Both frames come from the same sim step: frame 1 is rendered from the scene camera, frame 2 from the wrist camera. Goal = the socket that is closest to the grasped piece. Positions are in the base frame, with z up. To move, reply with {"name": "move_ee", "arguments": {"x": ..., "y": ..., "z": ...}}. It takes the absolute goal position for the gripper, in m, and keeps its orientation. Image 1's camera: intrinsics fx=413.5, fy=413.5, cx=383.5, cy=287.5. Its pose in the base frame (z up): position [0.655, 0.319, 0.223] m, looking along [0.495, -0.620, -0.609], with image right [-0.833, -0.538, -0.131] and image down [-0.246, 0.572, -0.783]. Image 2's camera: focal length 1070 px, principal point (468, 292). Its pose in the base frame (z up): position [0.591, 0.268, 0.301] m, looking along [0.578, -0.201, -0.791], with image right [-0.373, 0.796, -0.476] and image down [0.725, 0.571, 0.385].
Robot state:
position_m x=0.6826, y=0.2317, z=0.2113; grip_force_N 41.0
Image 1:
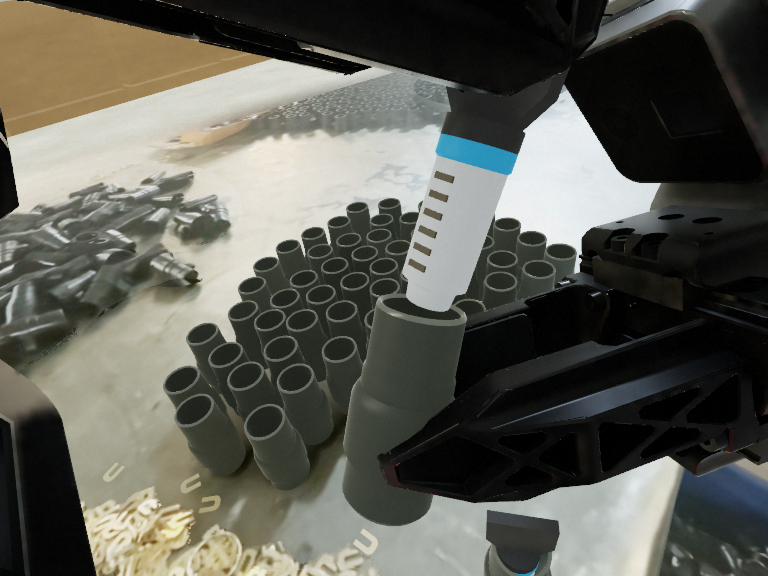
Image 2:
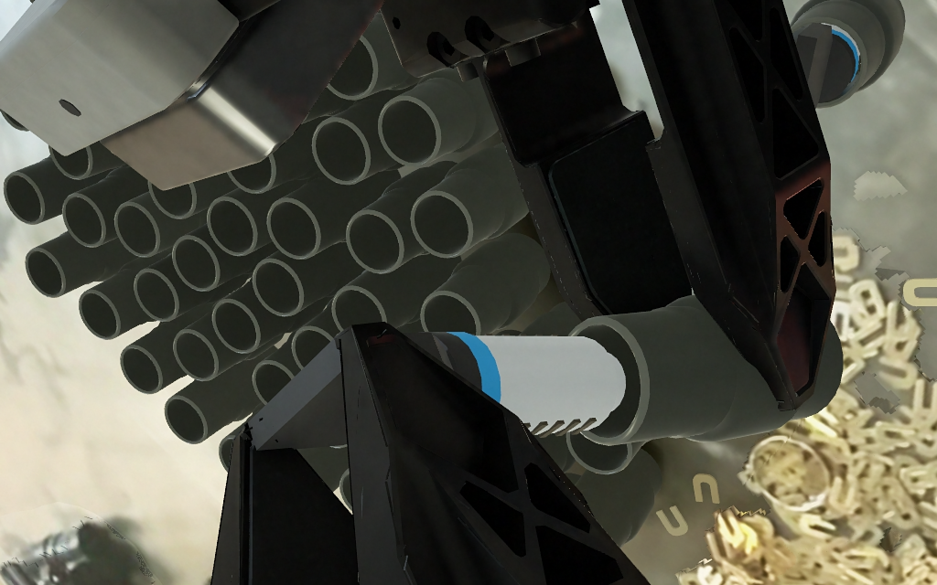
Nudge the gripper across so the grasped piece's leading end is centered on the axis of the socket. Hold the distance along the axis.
{"name": "move_ee", "arguments": {"x": 0.6846, "y": 0.2302, "z": 0.2104}}
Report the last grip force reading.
41.0 N
